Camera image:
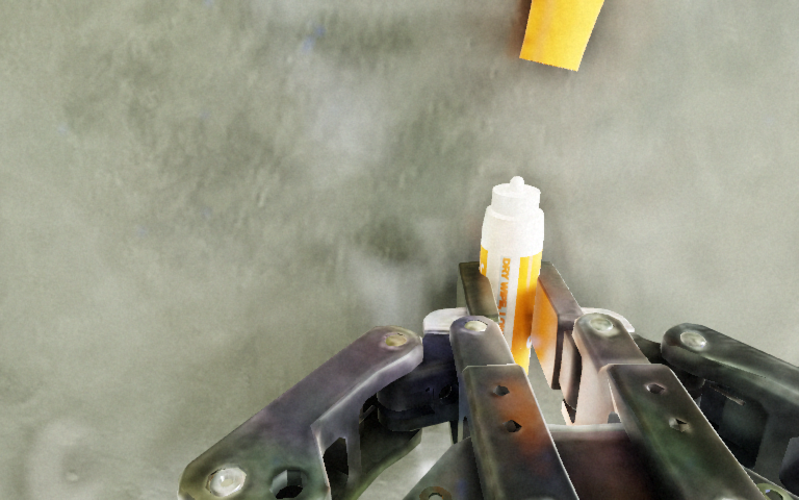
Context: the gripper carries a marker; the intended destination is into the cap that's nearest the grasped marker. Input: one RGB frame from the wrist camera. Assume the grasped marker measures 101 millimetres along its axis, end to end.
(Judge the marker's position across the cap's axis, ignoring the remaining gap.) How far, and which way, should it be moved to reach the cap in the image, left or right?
1 mm left
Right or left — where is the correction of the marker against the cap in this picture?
Left
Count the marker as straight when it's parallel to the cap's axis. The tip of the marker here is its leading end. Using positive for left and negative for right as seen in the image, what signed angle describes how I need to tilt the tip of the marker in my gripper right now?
-11°
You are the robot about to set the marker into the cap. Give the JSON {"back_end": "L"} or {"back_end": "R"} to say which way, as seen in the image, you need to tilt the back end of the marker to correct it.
{"back_end": "L"}
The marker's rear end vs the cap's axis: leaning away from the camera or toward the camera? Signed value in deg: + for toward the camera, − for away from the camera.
-6
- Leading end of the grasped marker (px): (517, 176)
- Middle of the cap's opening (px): (548, 64)
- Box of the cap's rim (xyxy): [522, 58, 574, 70]
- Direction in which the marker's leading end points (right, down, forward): [0.00, -0.91, -0.41]
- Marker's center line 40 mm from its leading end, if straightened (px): (479, 306)
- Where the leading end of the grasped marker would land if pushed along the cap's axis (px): (550, 64)
